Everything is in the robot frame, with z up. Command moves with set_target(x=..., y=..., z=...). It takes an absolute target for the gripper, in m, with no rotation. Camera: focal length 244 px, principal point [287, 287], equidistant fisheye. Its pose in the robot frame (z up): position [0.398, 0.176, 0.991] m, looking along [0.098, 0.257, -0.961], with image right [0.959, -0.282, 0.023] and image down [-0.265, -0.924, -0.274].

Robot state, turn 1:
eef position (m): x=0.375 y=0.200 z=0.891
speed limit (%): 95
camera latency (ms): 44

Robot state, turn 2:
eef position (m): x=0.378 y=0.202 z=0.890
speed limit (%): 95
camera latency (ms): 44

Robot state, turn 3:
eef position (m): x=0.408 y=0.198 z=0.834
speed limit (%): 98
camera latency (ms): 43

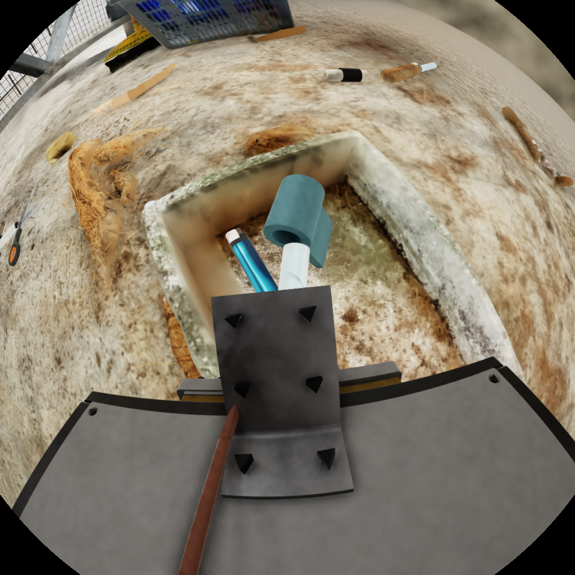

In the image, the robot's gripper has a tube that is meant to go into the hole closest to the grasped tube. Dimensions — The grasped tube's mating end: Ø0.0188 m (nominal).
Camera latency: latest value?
43 ms

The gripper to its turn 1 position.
set_target(x=0.375, y=0.200, z=0.891)
